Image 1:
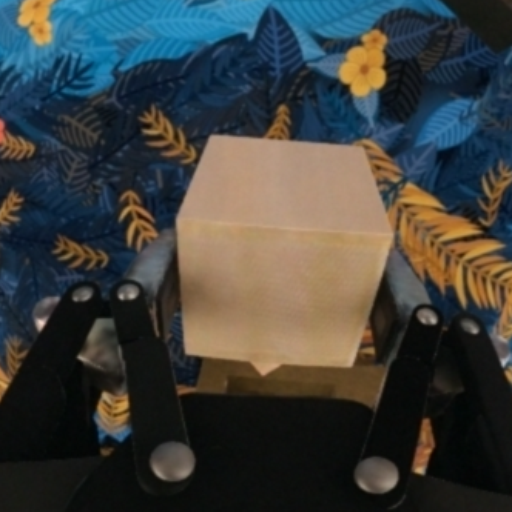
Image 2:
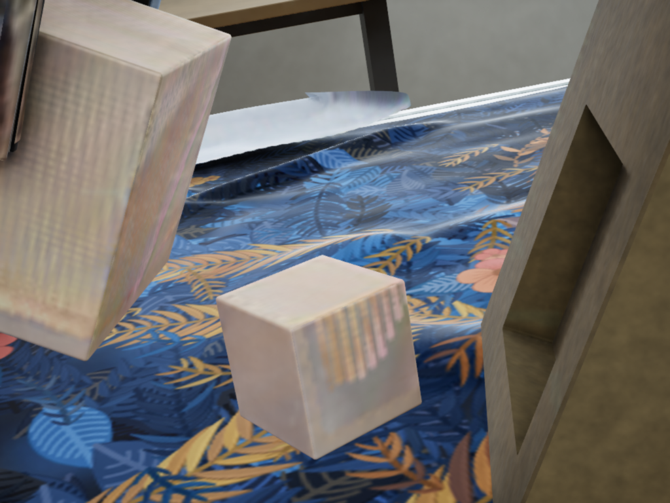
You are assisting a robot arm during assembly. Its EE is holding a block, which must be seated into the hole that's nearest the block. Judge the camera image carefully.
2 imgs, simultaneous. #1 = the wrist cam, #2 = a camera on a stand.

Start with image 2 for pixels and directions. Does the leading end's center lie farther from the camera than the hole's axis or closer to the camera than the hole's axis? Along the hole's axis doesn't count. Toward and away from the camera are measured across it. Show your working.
Image 2: leading end at x=166, y=184, hole at x=554, y=265
Image 1: leading end at x=272, y=306, hole at x=278, y=423
Let g be the gap along the axis, d the offset away from image 2's camera, and s the offset downward in image 2
s ≈ 7.1 mm
In image 2 it looks 80.8 mm out along the axis: 0.98 g + 0.2 d = 80.8
In image 1 it looks -10.2 mm across the axis (right is positive): 0.91 d - 0.41 s = -10.2
Solving: g = 84.1 mm, d = -8.0 mm
Answer: closer
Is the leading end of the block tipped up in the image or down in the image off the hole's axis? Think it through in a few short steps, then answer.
Leading end at x=166, y=184
30 mm back along its center line: x=30, y=138
If it were straight, that would be at x=28, y=144
The difference has a component of 6.0 px up in the image
At about 4.79 px/mm, that's 6.0 / 4.79 = 1.3 mm
Its rear end leans asin(1.3 / 30) = 2° that way, so its leading end points down in the image
Answer: down
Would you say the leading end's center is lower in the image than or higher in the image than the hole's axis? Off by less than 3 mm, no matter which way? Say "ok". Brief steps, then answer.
Leading end at x=166, y=184, hole at x=554, y=265
Gap along the axis ≈ 84.2 mm
Pushed straight in, it lands at x=552, y=300
Its miss has a component of 33.6 px down in the image
Scale that way ≈ 4.71 px/mm
Offset = 33.6 / 4.71 = 7.1 mm
Answer: lower
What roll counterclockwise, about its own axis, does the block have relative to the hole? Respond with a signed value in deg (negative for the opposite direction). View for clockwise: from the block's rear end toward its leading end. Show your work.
Across its leading end, its midline runs from x=132, y=306 to x=202, y=51
Matched to the hole, that would run from x=133, y=305 to x=201, y=52
So it's rolled about 1° counterclockwise
Answer: 1
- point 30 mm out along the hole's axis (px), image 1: x=283, y=393
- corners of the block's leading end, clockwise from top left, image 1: x=209, y=254, x=339, y=265, x=352, y=367, x=184, y=354
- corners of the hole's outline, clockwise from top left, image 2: x=586, y=103, x=629, y=175, x=517, y=456, x=502, y=328
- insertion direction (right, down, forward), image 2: [0.96, 0.29, -0.01]
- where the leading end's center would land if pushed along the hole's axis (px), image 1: x=259, y=416
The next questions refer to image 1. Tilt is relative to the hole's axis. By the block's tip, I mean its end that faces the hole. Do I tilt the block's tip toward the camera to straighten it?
Yes.
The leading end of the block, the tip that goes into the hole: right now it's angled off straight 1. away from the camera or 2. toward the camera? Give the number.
1
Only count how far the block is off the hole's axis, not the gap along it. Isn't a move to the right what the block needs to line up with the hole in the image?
Yes
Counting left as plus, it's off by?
10.1 mm
